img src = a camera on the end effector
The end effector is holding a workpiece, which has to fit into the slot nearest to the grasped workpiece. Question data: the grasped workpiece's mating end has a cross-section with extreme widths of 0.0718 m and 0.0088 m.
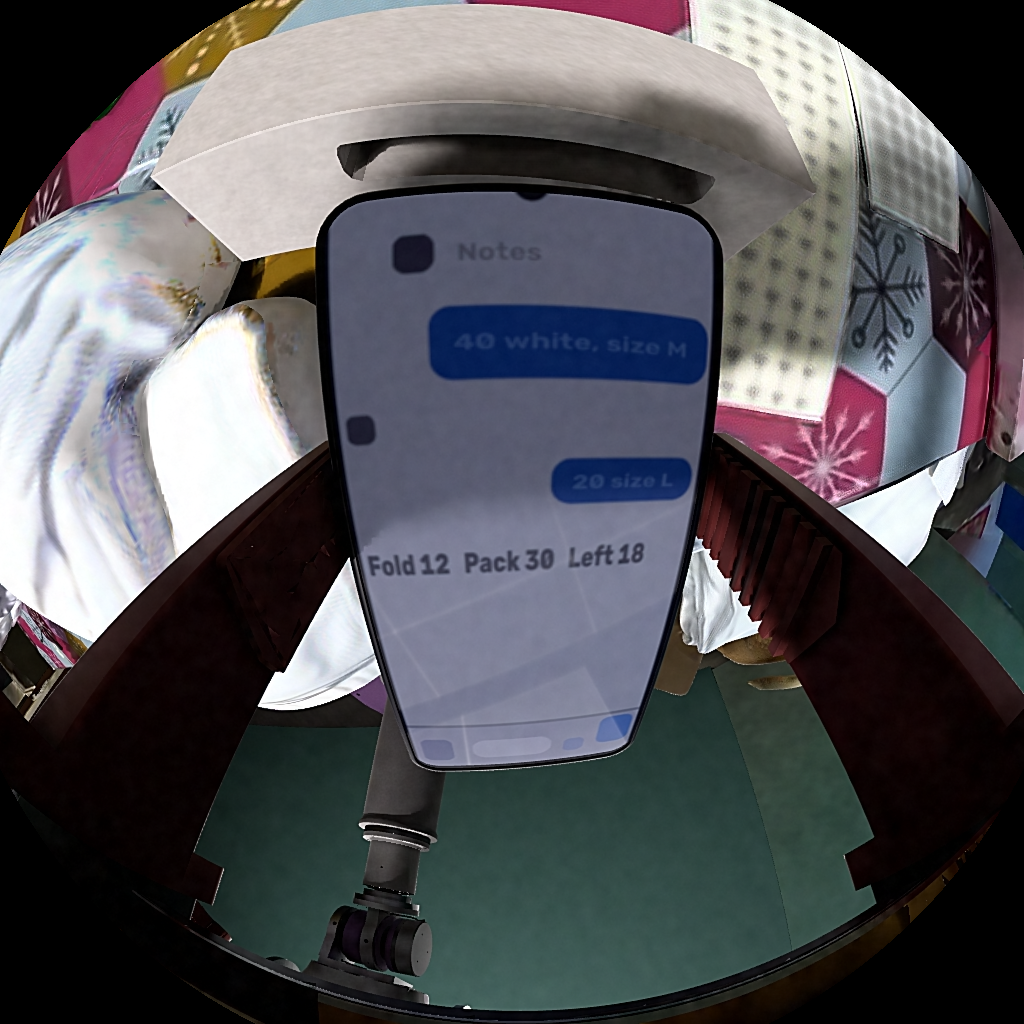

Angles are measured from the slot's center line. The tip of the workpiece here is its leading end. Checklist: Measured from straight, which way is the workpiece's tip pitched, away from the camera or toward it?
The tip is pitched 19° toward the camera.

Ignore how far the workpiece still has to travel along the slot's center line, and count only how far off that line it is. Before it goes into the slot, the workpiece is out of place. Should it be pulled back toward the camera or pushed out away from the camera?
Pushed out

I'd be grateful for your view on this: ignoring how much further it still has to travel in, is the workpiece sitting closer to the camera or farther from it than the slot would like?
closer
